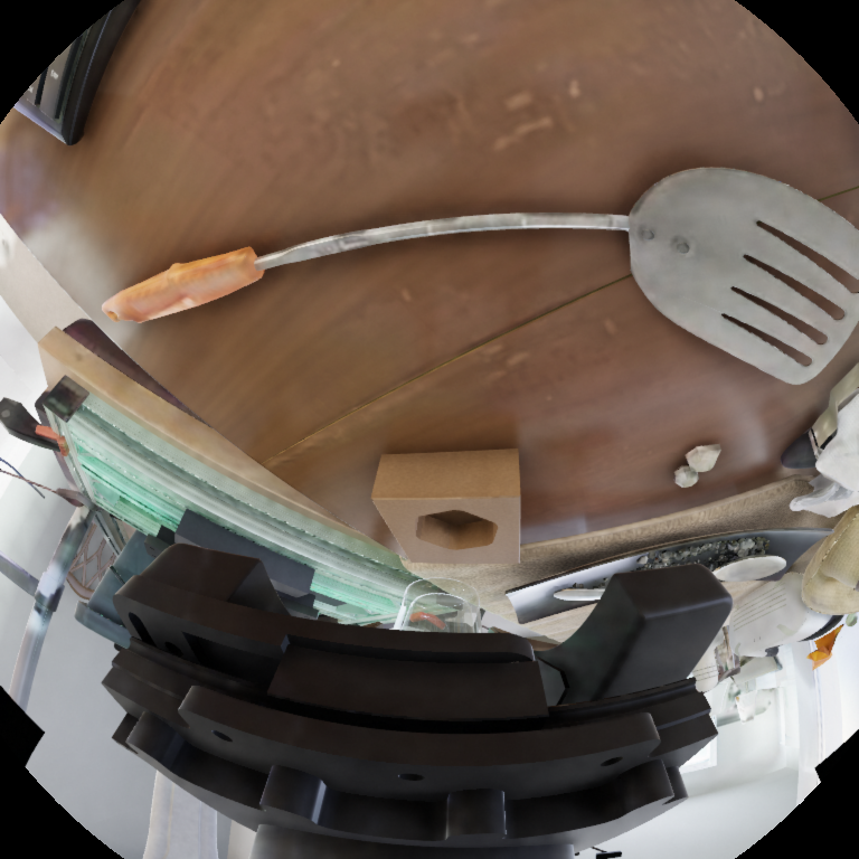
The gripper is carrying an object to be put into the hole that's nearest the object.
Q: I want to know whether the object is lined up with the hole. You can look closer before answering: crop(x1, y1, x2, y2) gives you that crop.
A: crop(320, 460, 540, 680)
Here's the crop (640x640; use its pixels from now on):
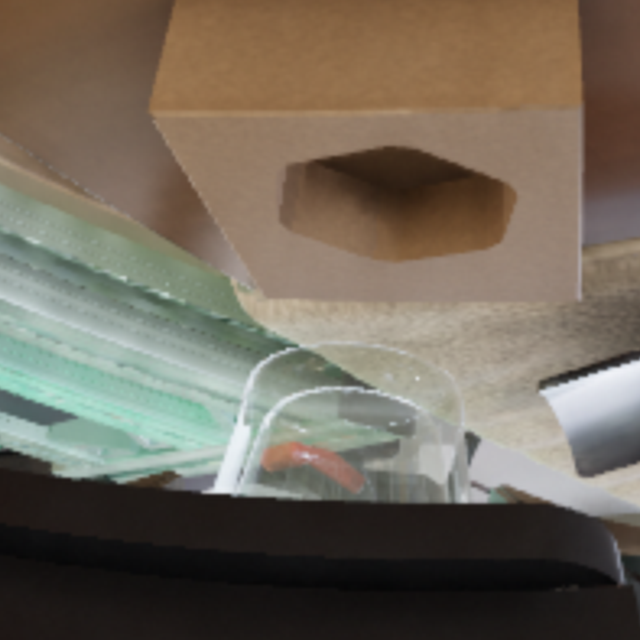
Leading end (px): x=355, y=389
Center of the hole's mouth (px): x=393, y=210
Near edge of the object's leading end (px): x=359, y=338
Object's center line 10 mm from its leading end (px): x=350, y=442
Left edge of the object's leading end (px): x=250, y=379
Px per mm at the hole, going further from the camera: 2.5
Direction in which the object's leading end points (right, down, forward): [0.11, -0.60, 0.80]
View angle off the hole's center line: 63 deg
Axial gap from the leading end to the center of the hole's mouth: 32.8 mm
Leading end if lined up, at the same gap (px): x=377, y=384
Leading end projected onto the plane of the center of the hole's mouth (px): x=372, y=219
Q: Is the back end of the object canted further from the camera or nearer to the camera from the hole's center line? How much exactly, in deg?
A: Nearer, 10 deg
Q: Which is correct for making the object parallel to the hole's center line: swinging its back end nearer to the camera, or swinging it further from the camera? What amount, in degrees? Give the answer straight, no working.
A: Further, 10 deg
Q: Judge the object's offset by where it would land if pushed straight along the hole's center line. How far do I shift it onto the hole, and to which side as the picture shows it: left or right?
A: 3.5 mm to the right
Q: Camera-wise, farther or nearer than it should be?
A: Farther
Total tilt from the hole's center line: 10 deg
